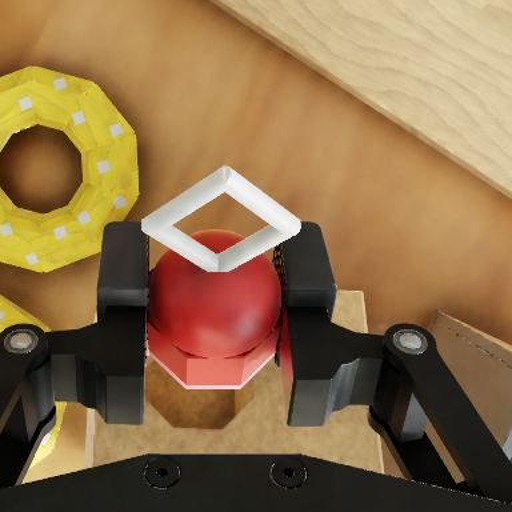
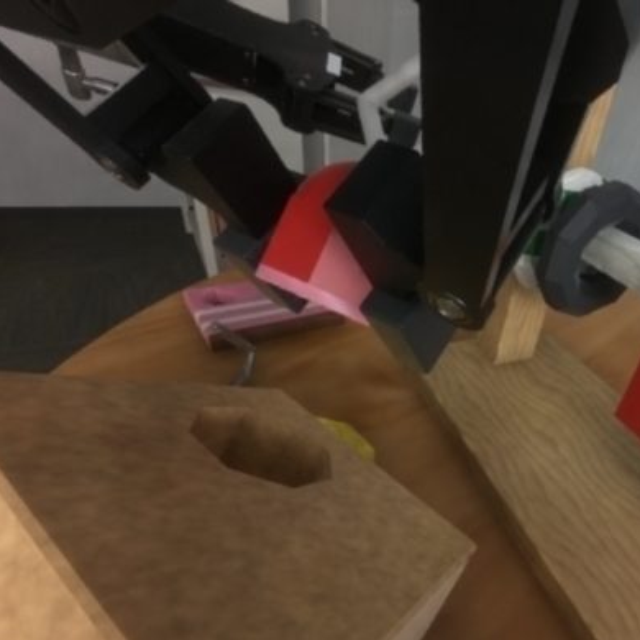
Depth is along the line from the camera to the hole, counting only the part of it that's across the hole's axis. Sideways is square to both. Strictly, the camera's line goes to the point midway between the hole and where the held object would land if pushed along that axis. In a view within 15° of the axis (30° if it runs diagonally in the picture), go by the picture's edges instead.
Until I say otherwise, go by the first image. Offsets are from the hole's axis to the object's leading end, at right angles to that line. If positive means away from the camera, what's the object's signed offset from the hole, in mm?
-2.6 mm
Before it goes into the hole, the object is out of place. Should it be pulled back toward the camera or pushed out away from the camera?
Pushed out
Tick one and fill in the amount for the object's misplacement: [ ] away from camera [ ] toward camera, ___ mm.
Toward camera, 2.6 mm
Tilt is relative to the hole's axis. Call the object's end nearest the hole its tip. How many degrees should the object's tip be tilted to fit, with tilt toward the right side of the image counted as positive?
-7.5°
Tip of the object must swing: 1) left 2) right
1
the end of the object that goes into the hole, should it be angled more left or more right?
left
